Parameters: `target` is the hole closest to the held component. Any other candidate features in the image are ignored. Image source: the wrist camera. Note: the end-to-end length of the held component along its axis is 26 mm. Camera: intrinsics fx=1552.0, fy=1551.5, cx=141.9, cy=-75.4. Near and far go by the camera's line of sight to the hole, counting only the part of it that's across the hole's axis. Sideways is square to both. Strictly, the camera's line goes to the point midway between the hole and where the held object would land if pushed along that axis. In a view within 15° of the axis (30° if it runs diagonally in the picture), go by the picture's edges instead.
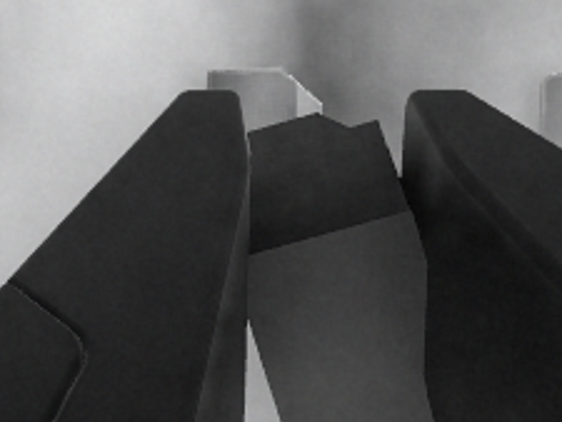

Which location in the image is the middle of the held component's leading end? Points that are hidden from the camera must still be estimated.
(322, 209)
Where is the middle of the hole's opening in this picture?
(261, 168)
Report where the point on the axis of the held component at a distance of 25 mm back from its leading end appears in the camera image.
(360, 368)
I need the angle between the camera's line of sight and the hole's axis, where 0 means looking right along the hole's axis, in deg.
23°
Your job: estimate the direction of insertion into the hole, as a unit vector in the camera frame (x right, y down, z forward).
[-0.10, -0.20, 0.97]
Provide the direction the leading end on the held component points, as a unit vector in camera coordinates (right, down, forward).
[0.01, -0.24, 0.97]
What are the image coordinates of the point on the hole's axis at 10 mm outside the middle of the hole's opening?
(282, 211)
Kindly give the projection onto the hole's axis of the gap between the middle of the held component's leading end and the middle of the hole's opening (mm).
10 mm
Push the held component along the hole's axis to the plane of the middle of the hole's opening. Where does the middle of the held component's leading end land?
(297, 165)
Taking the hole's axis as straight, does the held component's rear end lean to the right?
no
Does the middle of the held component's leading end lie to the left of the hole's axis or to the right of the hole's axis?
right
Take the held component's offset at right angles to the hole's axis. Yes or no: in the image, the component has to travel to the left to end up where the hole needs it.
Yes
